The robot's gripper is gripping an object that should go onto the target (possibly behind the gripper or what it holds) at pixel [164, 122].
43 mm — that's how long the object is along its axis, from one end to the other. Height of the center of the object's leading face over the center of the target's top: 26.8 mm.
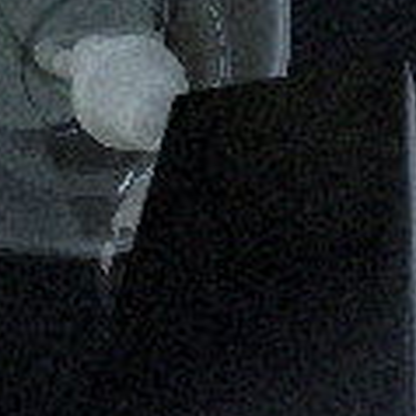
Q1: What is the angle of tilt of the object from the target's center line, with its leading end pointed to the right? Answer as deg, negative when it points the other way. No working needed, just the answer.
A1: -12
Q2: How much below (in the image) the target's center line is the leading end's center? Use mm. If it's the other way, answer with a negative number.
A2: 4.6
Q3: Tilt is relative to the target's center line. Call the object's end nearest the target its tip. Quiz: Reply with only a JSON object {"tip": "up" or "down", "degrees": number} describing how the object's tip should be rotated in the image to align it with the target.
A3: {"tip": "down", "degrees": 11}
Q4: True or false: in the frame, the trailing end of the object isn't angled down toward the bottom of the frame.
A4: False
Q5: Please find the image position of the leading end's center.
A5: x=227, y=220
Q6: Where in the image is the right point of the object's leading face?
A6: x=342, y=185
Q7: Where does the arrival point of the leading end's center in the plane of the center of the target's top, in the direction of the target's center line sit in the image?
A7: x=160, y=153
